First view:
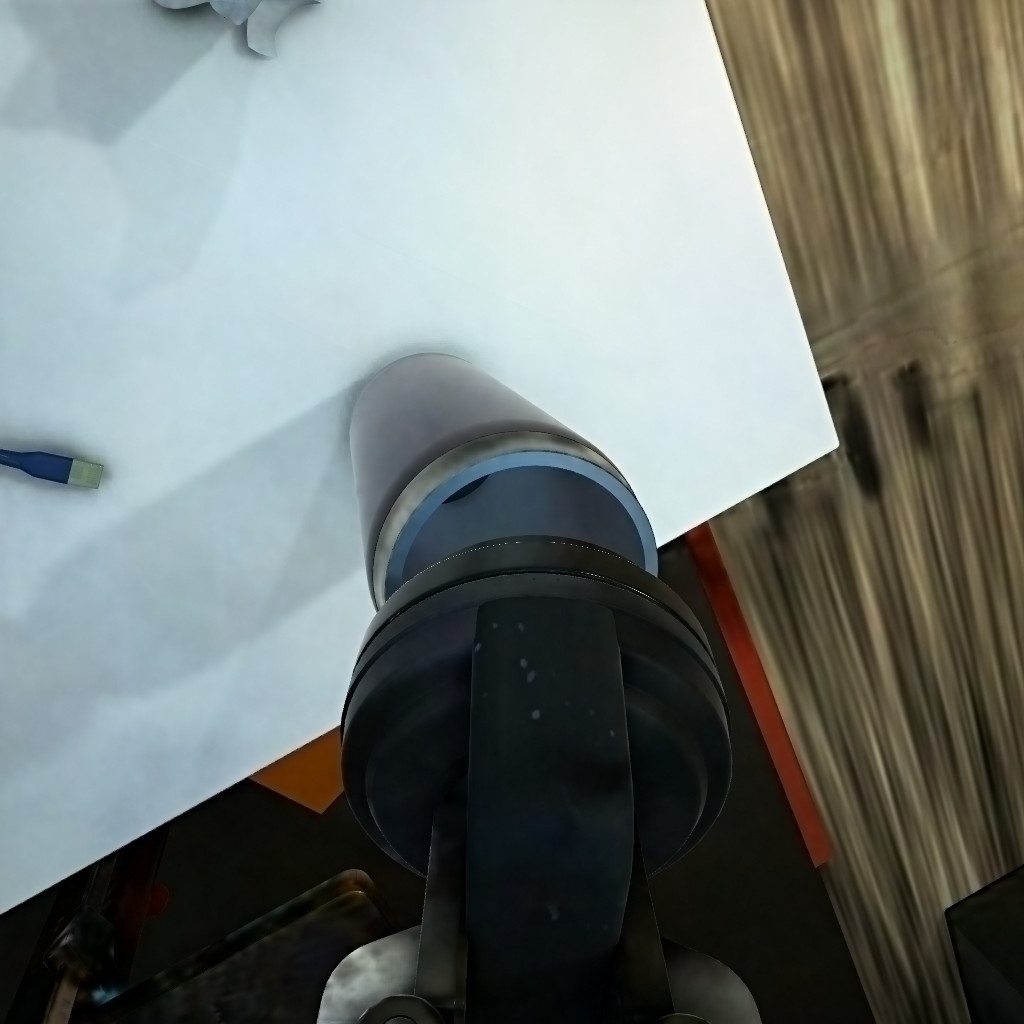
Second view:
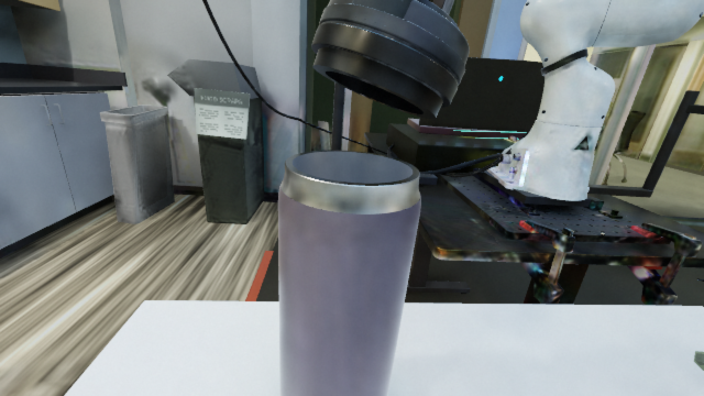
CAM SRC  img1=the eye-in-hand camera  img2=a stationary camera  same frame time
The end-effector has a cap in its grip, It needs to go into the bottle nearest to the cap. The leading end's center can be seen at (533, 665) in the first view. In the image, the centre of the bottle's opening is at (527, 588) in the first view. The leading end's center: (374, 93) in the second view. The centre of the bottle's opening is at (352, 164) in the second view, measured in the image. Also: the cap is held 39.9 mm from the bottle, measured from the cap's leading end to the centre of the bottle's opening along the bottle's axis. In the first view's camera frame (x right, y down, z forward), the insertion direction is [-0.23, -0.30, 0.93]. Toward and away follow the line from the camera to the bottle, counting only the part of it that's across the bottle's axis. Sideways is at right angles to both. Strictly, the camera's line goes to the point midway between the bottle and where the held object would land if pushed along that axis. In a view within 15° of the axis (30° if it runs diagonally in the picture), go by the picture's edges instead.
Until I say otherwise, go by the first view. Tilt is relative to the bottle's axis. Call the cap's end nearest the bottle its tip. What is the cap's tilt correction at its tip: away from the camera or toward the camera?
The tip needs 5° away from the camera.
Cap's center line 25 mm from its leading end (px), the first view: (534, 751)
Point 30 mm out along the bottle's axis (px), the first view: (558, 637)
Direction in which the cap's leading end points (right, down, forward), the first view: [0.01, -0.50, 0.86]
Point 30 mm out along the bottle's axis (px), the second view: (357, 111)
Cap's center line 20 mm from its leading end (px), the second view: (389, 56)
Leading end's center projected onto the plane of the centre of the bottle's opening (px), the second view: (367, 166)
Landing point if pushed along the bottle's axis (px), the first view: (496, 594)
